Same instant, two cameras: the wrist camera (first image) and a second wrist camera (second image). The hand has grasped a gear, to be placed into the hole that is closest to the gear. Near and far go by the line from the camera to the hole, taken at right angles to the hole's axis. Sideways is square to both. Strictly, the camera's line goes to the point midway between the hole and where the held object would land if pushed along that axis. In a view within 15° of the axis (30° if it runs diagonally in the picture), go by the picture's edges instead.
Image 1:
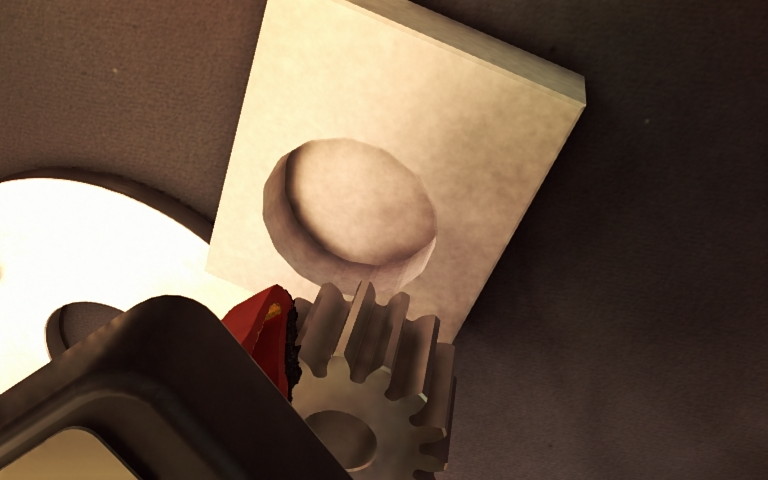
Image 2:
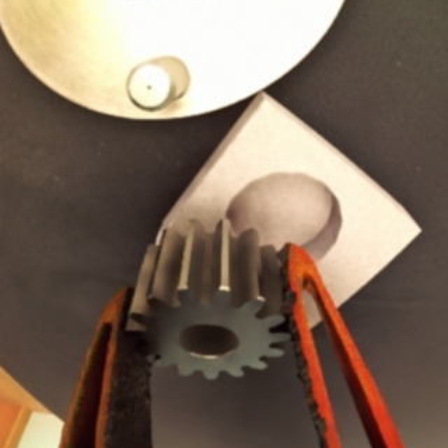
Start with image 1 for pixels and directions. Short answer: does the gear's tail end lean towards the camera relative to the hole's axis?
Yes

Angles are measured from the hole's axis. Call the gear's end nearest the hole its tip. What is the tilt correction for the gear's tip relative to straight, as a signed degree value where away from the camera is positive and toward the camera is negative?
-4°

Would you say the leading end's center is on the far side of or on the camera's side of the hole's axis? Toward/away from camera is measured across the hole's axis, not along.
Far side

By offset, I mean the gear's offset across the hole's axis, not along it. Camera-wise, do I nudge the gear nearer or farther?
nearer

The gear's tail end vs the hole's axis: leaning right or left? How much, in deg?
2 degrees right

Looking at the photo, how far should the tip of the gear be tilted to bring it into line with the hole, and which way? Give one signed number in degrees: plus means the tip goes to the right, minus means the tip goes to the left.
2°

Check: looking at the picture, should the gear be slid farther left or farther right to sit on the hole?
Farther left

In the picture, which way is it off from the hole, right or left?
right
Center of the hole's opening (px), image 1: (346, 222)
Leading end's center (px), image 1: (363, 359)
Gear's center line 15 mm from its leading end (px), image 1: (349, 404)
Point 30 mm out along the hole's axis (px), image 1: (305, 293)
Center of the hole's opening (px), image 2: (283, 227)
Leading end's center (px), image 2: (211, 273)
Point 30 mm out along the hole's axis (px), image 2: (294, 283)
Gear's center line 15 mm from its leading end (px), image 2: (209, 310)
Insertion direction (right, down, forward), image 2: [0.05, -0.43, 0.90]
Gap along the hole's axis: 22.0 mm
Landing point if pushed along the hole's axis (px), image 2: (216, 233)
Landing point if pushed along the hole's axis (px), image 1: (386, 302)
